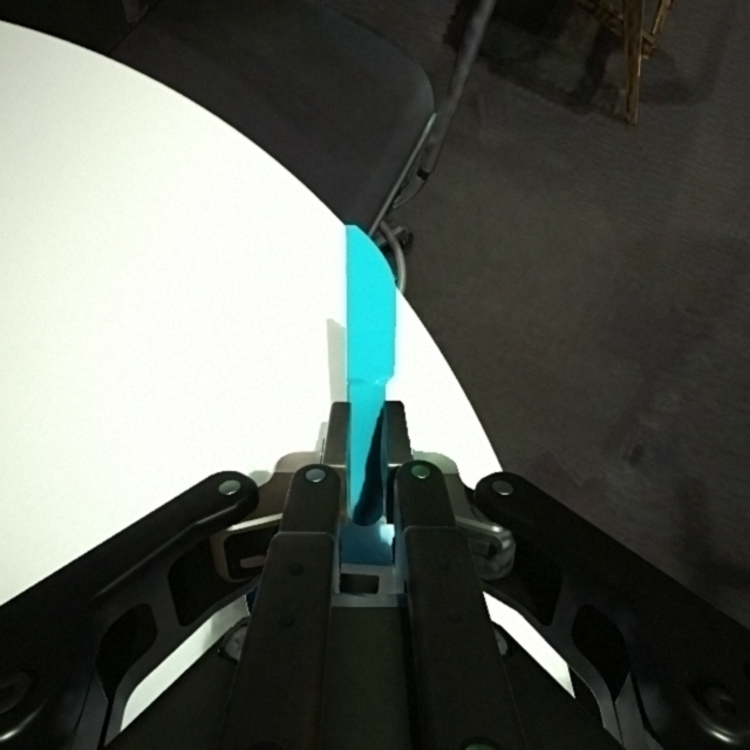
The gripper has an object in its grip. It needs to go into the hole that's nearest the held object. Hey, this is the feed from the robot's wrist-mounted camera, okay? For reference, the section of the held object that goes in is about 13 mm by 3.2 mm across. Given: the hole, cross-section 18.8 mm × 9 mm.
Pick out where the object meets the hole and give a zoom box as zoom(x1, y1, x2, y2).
zoom(220, 390, 500, 670)
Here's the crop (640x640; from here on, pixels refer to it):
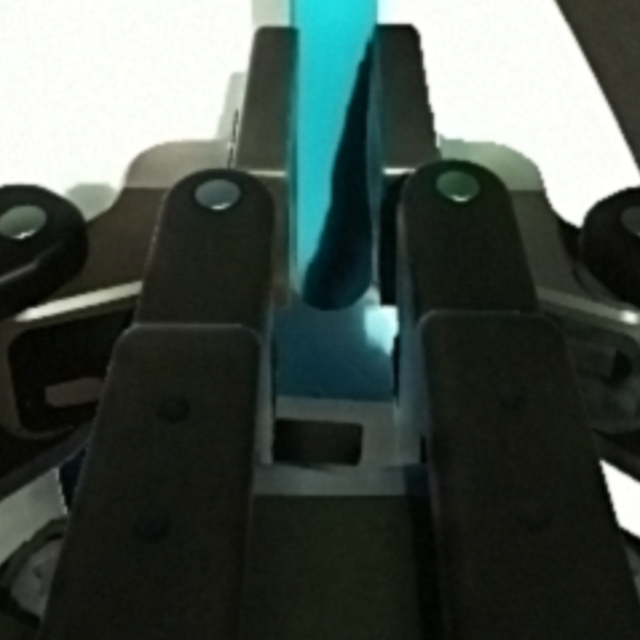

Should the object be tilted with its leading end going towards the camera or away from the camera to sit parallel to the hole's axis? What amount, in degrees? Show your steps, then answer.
If it were straight, the object would be seen about 51° from end-on
It's seen about 55° from end-on
Its tail end leans 55 - 51 = 4° away from the camera, so its leading end points towards the camera
=> away, 4°

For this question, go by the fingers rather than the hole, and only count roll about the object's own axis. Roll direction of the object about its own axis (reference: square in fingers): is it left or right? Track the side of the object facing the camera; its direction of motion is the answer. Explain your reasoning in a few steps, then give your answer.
Across its leading end, its midline runs from (305, 308) to (356, 304)
Square in the fingers, that would run from (305, 306) to (357, 306)
So it's rolled about 6° right
=> right

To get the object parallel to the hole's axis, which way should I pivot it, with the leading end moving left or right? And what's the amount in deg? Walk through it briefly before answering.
Leading end at (331, 306)
30 mm back along its center line: (332, 135)
If it were straight, that would be at (331, 142)
The difference has a component of 1.0 px right
At about 6.57 px/mm, that's 1.0 / 6.57 = 0.2 mm
Its tail end leans asin(0.2 / 30) = 0° that way
=> 0°

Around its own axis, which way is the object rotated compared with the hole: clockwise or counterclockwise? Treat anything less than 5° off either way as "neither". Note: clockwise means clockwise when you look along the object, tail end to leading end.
counterclockwise

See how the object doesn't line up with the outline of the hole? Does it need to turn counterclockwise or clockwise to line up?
clockwise

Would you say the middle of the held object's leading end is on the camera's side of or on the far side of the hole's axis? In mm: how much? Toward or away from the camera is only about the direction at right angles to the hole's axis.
far side, 0.5 mm
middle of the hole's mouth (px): (307, 440)
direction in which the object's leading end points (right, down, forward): [-0.01, 0.97, 0.26]
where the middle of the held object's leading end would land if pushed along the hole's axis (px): (331, 437)
